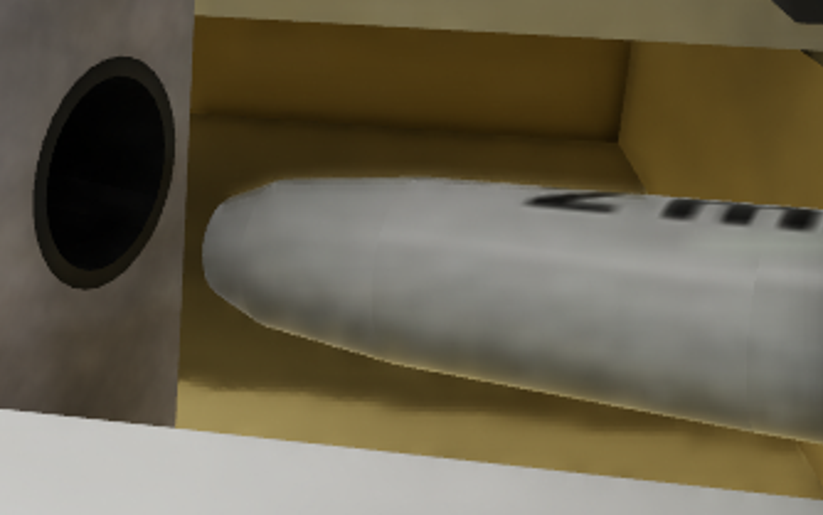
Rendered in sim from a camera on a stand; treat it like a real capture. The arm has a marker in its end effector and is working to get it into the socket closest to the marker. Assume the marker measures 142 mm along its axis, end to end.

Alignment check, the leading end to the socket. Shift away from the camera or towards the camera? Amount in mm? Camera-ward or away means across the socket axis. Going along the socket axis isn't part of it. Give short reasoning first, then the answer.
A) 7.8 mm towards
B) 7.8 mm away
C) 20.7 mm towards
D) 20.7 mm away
Leading end at (226, 245), socket at (109, 173)
Gap along the axis ≈ 11.1 mm
Pushed straight in, it lands at (137, 224)
Its miss has a component of 39.0 px away from the camera
Scale that way ≈ 5.02 px/mm
Offset = 39.0 / 5.02 = 7.8 mm
Answer: A

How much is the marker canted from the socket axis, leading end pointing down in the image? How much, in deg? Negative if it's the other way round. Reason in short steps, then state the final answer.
Leading end at (226, 245)
50 mm back along its center line: (748, 314)
If it were straight, that would be at (741, 372)
The difference has a component of 58.4 px up in the image
At about 11.98 px/mm, that's 58.4 / 11.98 = 4.9 mm
Its back end leans asin(4.9 / 50) = 6° that way, so its leading end points down in the image
Answer: 6

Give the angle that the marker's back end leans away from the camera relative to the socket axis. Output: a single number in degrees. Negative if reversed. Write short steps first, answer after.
If it were straight, the marker would be seen about 63° from end-on
It's seen about 61° from end-on
Its back end leans 63 - 61 = 2° towards the camera, so its leading end points away from the camera
Answer: -2
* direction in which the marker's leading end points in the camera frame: [-0.82, -0.09, 0.57]
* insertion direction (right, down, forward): [-0.82, -0.19, 0.54]
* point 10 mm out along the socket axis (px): (191, 192)
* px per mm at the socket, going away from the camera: 5.3
